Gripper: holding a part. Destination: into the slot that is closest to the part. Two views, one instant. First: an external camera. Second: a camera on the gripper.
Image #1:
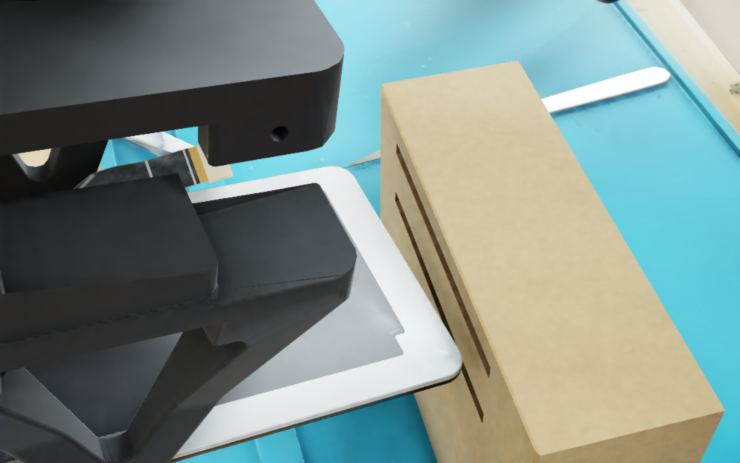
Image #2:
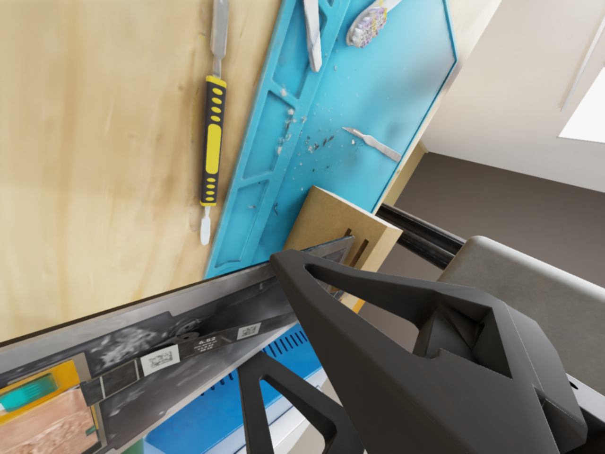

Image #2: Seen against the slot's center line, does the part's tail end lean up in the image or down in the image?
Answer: Down

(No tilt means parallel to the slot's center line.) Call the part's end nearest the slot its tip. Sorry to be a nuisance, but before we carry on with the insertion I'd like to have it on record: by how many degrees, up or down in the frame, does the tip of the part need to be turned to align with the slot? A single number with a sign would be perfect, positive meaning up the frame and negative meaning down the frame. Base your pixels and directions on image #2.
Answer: -12°

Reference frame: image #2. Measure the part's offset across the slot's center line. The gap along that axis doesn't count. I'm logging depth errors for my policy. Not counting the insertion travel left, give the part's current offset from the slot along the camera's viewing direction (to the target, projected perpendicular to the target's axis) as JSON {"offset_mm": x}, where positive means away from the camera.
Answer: {"offset_mm": 1.3}

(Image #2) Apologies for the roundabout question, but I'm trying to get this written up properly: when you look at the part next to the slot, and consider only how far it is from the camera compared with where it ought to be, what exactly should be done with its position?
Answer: Move it closer to the camera
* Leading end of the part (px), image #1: [403, 259]
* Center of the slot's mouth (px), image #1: [438, 248]
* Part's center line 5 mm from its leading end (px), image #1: [384, 264]
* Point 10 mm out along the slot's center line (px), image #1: [398, 256]
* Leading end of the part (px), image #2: [337, 271]
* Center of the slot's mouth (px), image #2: [345, 276]
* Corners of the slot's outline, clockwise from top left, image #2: [365, 238], [369, 241], [327, 311], [324, 307]
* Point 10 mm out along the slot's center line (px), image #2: [338, 278]
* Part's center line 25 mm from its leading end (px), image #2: [320, 281]
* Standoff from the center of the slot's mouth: 8.1 mm
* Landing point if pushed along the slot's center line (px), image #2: [342, 271]
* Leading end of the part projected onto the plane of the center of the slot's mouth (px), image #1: [434, 253]
